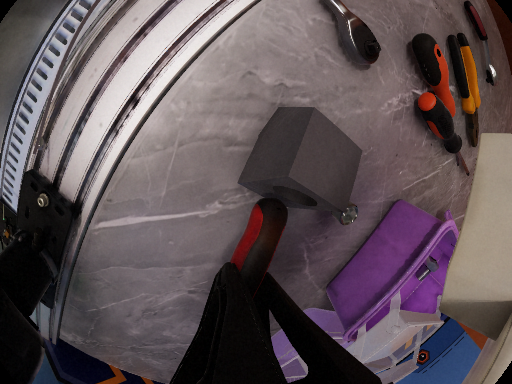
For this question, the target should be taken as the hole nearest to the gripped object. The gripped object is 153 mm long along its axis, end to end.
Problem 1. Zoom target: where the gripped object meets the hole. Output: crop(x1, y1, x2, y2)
crop(210, 160, 370, 320)
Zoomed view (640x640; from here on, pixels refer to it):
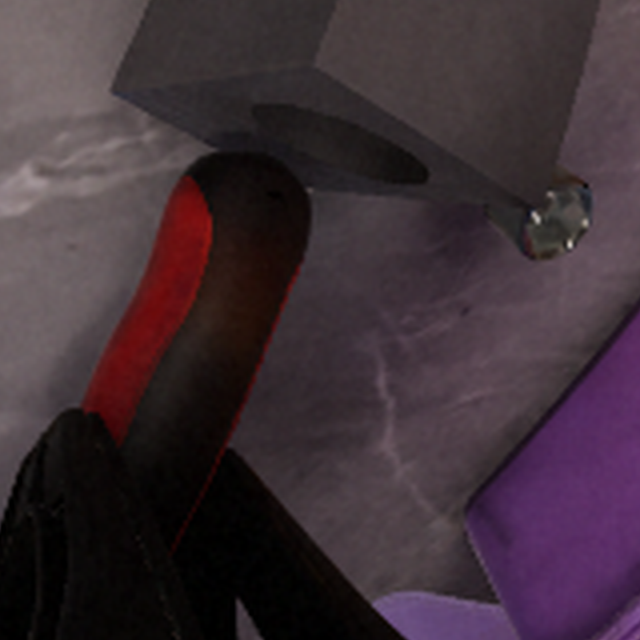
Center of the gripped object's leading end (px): (263, 160)
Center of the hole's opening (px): (339, 146)
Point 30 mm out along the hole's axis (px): (250, 364)
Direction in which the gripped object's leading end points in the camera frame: [0.38, -0.89, 0.25]
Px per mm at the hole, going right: 7.7
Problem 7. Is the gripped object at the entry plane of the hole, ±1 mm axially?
No
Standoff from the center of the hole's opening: 4 mm
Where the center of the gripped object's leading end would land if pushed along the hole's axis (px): (274, 133)
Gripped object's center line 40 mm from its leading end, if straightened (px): (147, 431)
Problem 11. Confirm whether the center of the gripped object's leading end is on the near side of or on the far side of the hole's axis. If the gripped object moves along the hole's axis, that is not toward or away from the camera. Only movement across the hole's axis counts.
Far side
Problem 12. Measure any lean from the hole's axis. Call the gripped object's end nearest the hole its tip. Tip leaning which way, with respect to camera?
Away from the camera.
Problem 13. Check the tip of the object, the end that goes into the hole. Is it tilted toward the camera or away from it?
Away from it
